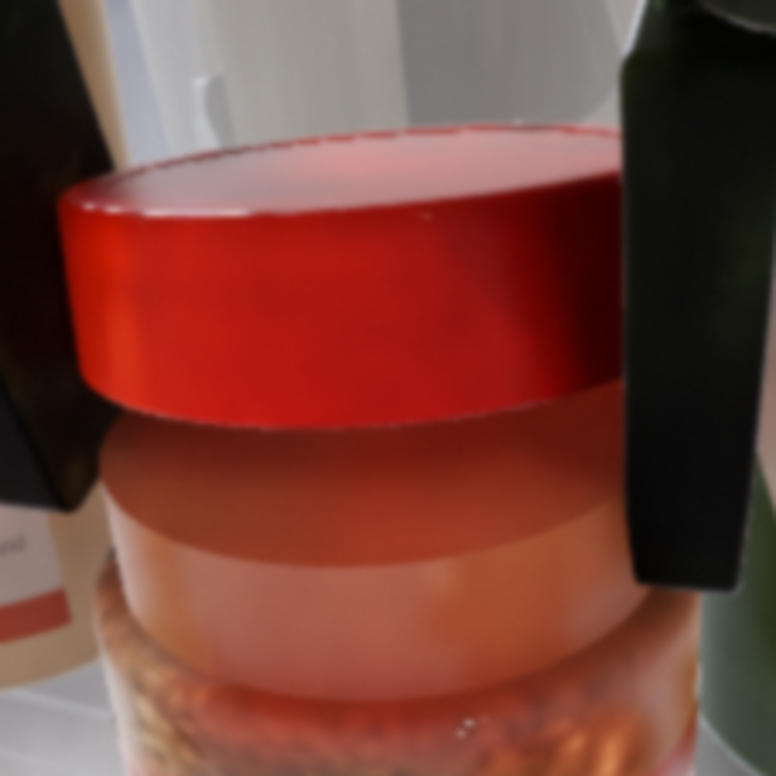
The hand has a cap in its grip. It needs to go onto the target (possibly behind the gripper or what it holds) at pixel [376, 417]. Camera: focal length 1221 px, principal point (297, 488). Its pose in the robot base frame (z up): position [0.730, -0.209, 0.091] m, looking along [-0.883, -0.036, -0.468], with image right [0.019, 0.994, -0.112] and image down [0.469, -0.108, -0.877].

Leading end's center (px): (376, 333)
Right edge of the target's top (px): (662, 391)
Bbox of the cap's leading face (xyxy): [80, 269, 683, 430]
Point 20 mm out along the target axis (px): (350, 131)
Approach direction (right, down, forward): [0.11, 0.88, 0.47]
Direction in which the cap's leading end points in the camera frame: [0.09, 0.93, 0.36]
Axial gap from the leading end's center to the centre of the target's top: 3.1 mm
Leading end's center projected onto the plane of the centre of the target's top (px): (379, 371)
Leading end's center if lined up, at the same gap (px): (372, 376)
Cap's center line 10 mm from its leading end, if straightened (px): (365, 202)
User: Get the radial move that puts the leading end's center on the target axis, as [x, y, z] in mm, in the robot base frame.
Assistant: [8.2, -0.9, 0.0]
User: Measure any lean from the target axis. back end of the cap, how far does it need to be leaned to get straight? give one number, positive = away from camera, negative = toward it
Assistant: -7°
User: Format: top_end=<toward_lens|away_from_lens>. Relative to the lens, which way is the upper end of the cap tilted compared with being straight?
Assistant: top_end=away_from_lens
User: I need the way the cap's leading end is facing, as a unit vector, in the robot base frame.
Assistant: [0.12, -0.02, -0.99]
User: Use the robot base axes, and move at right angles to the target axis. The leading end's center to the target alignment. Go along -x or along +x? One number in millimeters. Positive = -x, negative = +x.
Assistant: -8.2
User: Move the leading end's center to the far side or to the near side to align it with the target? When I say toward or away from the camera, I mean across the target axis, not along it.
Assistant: Near side
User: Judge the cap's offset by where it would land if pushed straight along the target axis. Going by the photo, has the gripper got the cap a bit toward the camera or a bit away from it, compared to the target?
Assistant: A bit away from the camera, 8.2 mm.
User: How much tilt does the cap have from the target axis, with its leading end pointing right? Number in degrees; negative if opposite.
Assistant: -1
